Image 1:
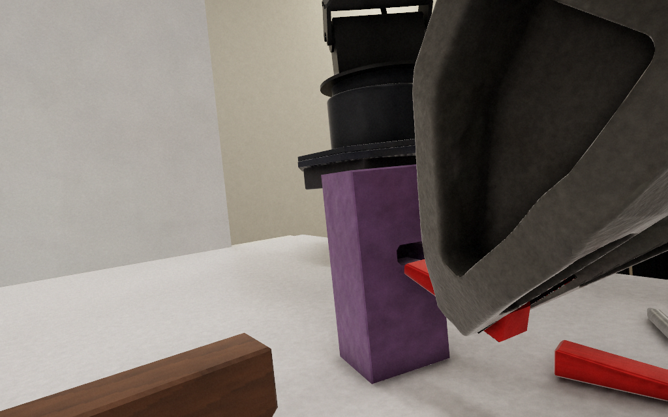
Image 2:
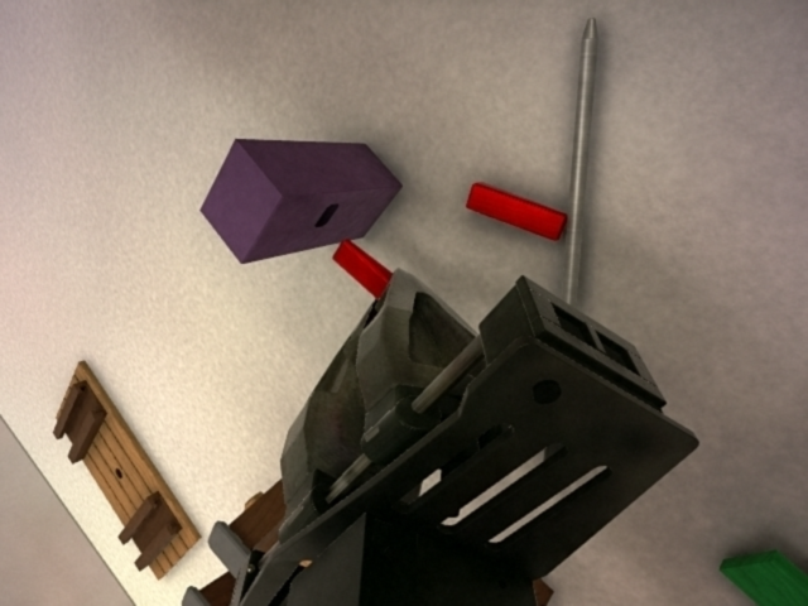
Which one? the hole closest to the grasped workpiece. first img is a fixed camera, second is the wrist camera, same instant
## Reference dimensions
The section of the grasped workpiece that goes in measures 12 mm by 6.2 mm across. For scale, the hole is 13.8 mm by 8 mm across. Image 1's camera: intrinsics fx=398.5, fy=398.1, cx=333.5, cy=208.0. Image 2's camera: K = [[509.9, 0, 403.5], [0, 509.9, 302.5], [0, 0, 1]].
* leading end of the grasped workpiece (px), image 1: (415, 265)
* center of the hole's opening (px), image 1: (412, 253)
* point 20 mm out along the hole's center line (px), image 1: (445, 260)
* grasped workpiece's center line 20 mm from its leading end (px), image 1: (456, 288)
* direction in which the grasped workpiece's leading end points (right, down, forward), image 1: [-0.47, -0.24, 0.85]
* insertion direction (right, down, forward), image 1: [-0.40, -0.02, 0.92]
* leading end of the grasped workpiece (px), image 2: (338, 247)
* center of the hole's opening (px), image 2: (326, 215)
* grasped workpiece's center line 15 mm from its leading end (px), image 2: (365, 270)
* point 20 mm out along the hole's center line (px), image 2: (355, 250)
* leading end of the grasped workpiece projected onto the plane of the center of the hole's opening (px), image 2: (321, 227)
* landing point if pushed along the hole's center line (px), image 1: (396, 260)
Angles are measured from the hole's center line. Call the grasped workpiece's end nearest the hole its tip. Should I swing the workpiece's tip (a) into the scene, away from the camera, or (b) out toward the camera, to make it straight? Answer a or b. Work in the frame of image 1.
a
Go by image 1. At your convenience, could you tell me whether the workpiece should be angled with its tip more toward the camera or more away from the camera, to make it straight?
Away
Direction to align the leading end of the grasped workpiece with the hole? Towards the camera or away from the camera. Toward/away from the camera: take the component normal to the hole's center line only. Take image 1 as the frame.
away
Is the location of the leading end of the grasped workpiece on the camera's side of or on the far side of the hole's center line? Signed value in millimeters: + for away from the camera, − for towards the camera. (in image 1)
-6
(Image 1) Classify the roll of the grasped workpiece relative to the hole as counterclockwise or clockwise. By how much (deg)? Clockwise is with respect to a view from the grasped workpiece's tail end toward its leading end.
1° counterclockwise
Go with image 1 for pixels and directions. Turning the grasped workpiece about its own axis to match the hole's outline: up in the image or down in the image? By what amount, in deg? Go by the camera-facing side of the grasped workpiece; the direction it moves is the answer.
1° up
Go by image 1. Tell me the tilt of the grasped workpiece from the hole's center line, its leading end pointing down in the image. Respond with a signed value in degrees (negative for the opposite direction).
-11
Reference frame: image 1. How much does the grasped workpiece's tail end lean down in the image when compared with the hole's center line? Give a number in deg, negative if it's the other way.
+11
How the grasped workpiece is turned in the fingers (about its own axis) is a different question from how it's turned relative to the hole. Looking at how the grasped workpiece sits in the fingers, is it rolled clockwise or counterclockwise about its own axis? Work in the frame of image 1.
counterclockwise
